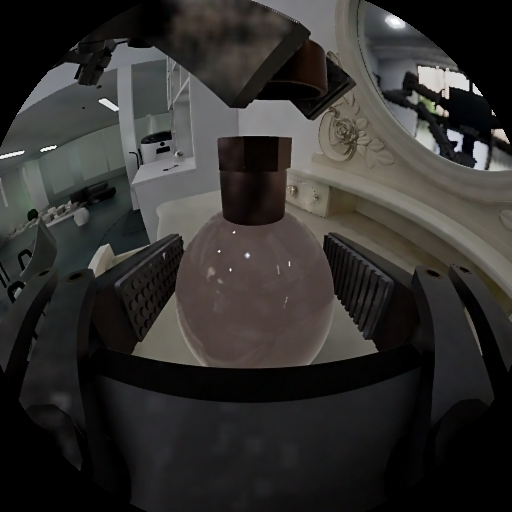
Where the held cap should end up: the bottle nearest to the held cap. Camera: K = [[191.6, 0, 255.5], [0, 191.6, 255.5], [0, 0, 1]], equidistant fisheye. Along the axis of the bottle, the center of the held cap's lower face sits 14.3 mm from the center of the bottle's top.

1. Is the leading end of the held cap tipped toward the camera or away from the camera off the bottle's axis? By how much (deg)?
Toward, 1°
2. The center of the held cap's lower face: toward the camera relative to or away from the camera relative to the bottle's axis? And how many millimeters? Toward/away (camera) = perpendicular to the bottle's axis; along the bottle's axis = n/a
Can't tell exactly from this view: somewhere between 8.0 mm toward and 14.0 mm away. A closer look or another angle would help.
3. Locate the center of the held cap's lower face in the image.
(277, 92)
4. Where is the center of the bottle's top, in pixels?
(252, 136)
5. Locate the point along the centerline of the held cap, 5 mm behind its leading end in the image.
(276, 78)
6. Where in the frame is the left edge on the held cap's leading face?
(227, 95)
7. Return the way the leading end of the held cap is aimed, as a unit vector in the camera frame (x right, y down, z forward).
[0.04, 0.81, 0.58]
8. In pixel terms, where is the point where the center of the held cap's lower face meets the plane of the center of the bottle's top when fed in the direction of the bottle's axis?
(276, 136)
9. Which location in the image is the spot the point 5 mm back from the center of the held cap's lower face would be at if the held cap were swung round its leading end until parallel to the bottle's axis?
(277, 78)
